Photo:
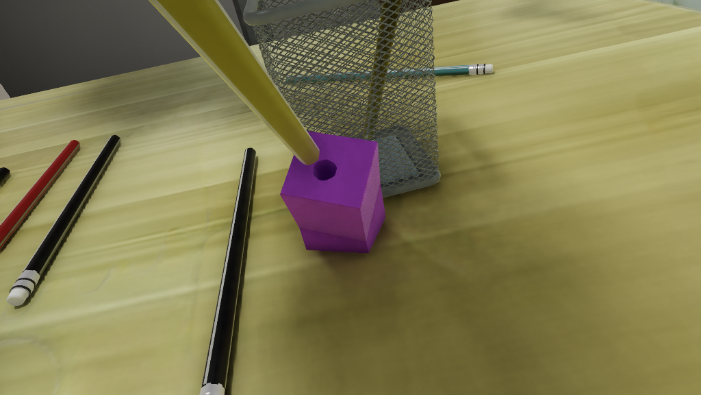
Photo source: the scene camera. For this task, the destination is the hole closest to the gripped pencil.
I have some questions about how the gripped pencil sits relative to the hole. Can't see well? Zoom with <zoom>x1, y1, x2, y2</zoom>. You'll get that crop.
<zoom>210, 50, 380, 220</zoom>
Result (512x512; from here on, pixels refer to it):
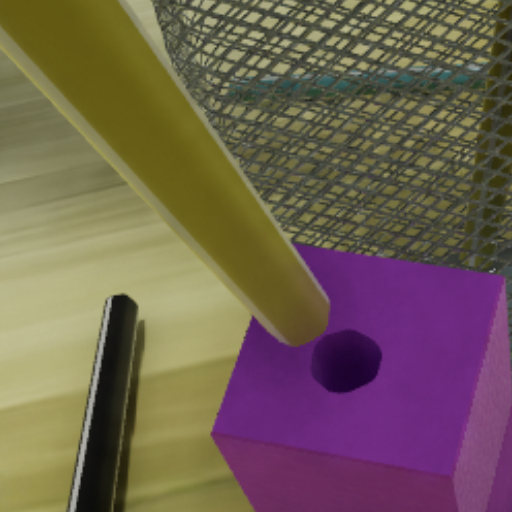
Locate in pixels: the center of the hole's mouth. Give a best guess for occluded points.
(345, 360)
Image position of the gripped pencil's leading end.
(297, 312)
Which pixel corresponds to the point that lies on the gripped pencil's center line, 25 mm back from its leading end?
(235, 236)
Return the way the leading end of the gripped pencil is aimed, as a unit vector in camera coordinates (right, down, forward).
[0.12, 0.17, 0.98]
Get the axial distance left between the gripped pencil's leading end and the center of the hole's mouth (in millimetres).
13.9
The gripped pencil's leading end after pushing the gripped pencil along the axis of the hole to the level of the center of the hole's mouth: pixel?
(319, 373)
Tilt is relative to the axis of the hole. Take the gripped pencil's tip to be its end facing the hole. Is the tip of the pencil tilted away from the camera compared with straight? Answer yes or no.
yes
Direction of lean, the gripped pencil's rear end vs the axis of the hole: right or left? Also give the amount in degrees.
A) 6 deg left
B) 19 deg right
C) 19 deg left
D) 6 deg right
A
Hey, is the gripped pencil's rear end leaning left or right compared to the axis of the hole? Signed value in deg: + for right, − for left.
-6
